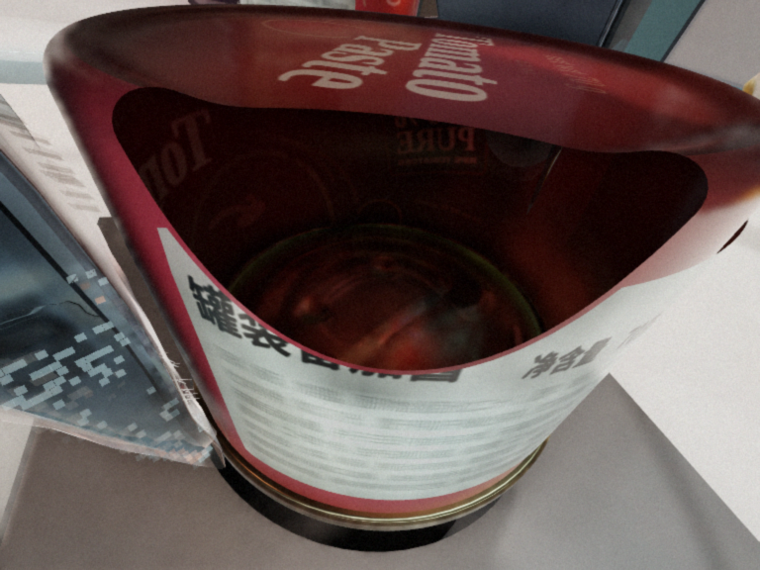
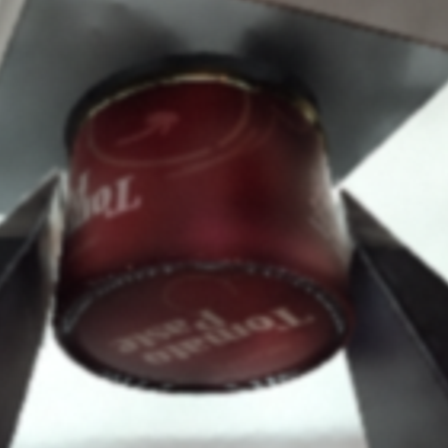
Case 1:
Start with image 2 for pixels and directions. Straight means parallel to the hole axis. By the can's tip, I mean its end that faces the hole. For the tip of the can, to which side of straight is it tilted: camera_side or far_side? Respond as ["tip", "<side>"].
["tip", "far_side"]
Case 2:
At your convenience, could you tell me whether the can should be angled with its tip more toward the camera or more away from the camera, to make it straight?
Toward
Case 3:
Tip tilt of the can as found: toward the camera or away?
As found, the tip is tilted 6° away from the camera.
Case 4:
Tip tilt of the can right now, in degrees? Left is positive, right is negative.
-4°
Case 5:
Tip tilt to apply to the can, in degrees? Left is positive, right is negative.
+4°
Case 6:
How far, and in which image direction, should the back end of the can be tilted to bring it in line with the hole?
4° to the right
